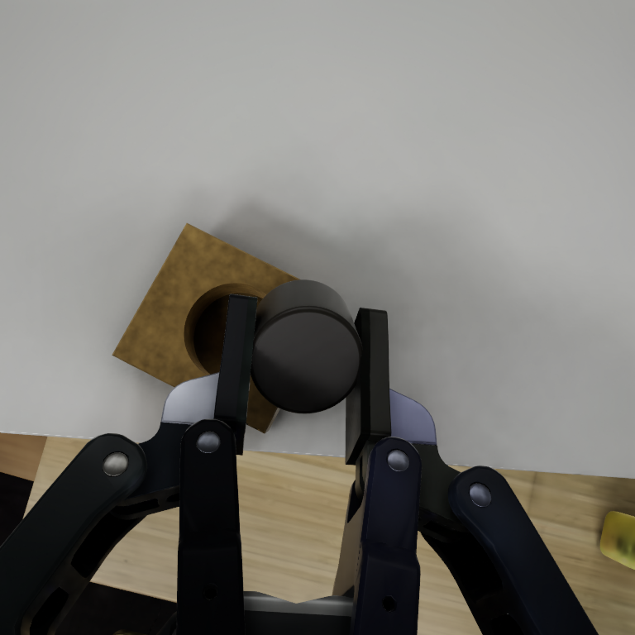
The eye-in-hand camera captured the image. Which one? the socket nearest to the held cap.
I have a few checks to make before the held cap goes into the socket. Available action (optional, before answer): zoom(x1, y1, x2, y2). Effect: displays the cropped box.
zoom(90, 180, 480, 570)
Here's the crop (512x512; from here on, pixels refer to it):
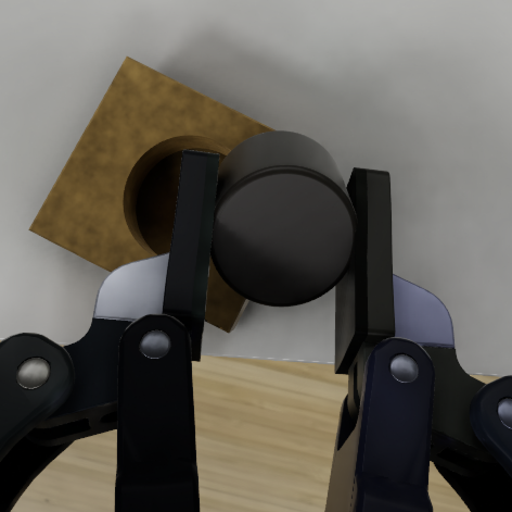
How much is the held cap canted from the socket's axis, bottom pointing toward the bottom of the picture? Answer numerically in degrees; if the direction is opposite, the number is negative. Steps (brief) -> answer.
Bottom at (278, 195)
20 mm back along its center line: (282, 226)
If it were straight, that would be at (277, 181)
The difference has a component of 43.1 px toward the bottom of the picture
At about 4.93 px/mm, that's 43.1 / 4.93 = 8.7 mm
Its rear end leans asin(8.7 / 20) = 26° that way, so its bottom points toward the top of the picture
So: -26
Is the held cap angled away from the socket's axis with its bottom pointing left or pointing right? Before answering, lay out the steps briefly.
Bottom at (278, 195)
20 mm back along its center line: (282, 226)
If it were straight, that would be at (277, 181)
The difference has a component of 5.3 px right
At about 4.96 px/mm, that's 5.3 / 4.96 = 1.1 mm
Its rear end leans asin(1.1 / 20) = 3° that way, so its bottom points left
So: left
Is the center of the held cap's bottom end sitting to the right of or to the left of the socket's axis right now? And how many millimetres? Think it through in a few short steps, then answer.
Bottom at (278, 195), socket at (187, 199)
Gap along the axis ≈ 11.3 mm
Pushed straight in, it lands at (278, 201)
Its miss has a component of 90.2 px right
Scale that way ≈ 4.11 px/mm
Offset = 90.2 / 4.11 = 21.9 mm
So: right, 21.9 mm
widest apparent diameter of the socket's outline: 132 px
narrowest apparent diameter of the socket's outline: 126 px
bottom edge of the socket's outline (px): (186, 265)
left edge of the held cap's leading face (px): (210, 196)
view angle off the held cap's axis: 18°
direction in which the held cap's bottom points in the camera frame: [-0.08, -0.29, 0.95]
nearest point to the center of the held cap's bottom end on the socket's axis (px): (181, 192)
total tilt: 26°
